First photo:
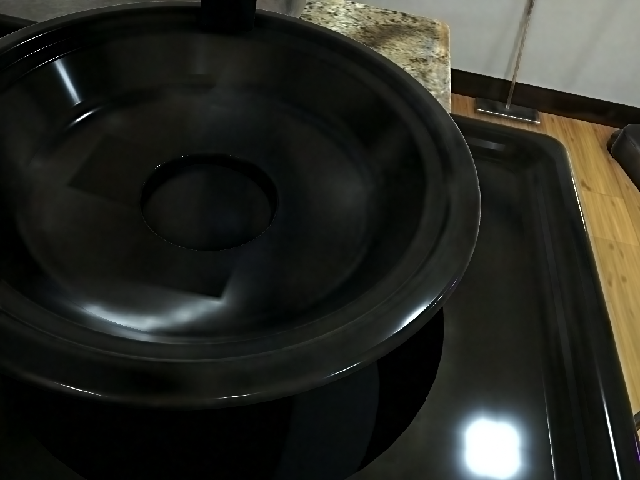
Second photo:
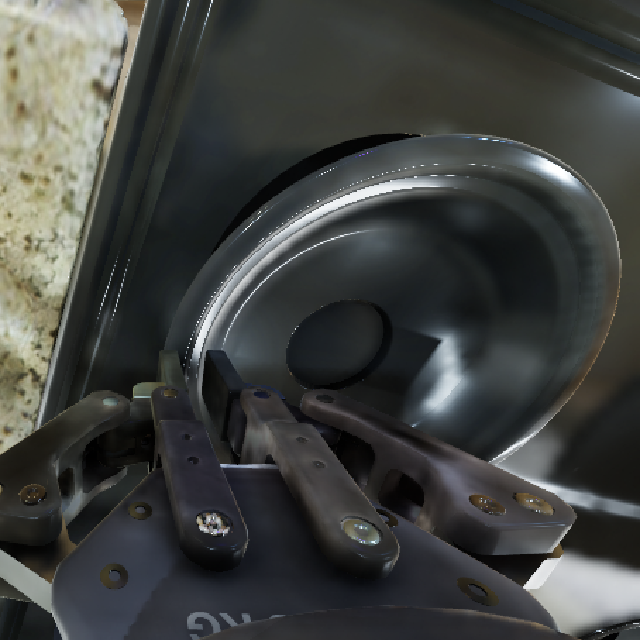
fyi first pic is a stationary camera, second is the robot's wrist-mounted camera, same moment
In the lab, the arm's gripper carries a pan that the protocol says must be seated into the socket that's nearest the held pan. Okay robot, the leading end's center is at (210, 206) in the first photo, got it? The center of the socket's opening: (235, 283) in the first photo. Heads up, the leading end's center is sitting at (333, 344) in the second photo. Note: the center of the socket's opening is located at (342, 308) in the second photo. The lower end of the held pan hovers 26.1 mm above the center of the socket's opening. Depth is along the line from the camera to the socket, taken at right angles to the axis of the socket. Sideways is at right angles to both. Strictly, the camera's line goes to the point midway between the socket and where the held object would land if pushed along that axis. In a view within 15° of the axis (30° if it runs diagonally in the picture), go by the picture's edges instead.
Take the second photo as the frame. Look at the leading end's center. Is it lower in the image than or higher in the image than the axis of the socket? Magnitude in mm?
16.5 mm lower

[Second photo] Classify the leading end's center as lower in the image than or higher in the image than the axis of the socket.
Lower

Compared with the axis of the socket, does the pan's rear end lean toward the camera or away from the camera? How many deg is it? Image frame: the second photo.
1° away

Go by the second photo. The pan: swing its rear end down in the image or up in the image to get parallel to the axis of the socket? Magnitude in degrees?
1° down

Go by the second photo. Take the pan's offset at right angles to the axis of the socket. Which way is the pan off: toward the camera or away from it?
Toward the camera, 7.7 mm.
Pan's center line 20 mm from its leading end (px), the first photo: (210, 165)
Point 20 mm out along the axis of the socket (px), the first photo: (235, 249)
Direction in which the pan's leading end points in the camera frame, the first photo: [-0.15, 0.66, 0.73]
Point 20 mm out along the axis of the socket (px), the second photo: (362, 321)
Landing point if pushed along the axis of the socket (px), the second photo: (309, 324)
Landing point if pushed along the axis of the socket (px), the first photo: (211, 253)

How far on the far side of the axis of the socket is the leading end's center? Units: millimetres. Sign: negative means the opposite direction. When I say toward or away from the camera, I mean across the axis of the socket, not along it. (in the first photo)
15.8

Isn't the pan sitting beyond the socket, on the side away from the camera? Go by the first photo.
Yes

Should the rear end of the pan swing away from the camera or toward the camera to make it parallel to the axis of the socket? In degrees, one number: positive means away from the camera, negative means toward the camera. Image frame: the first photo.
1
